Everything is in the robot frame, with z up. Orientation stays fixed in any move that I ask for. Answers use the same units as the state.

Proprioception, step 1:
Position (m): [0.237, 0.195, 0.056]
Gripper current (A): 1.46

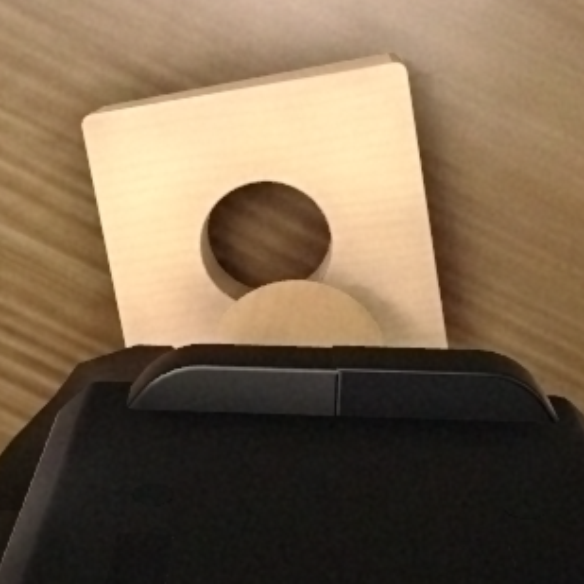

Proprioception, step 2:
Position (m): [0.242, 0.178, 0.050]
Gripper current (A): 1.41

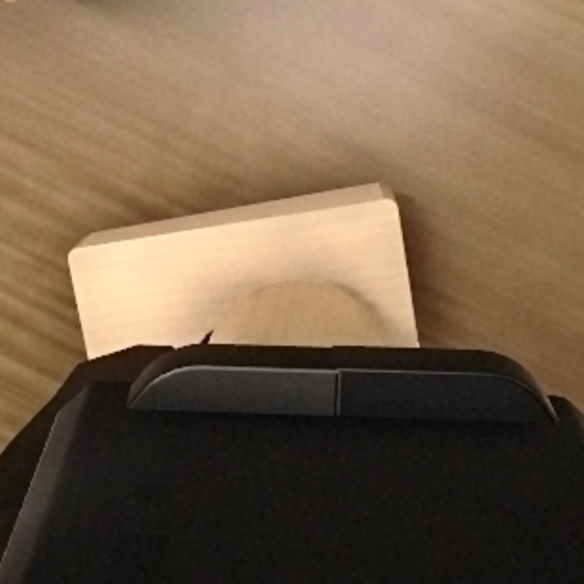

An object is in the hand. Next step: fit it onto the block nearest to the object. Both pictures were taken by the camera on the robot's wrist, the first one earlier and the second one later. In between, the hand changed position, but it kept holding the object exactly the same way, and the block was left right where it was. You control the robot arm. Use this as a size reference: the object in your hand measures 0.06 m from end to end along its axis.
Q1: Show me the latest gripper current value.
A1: 1.41 A
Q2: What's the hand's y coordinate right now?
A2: 0.178
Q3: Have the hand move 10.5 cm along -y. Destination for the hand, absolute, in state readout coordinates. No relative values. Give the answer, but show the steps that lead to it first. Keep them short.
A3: Now at [0.242, 0.178, 0.050]
Move by [0.000, -0.105, 0.000]
x: 0.242 + 0.000 = 0.242
y: 0.178 - 0.105 = 0.073
z: 0.050 + 0.000 = 0.050
So: [0.242, 0.073, 0.050]
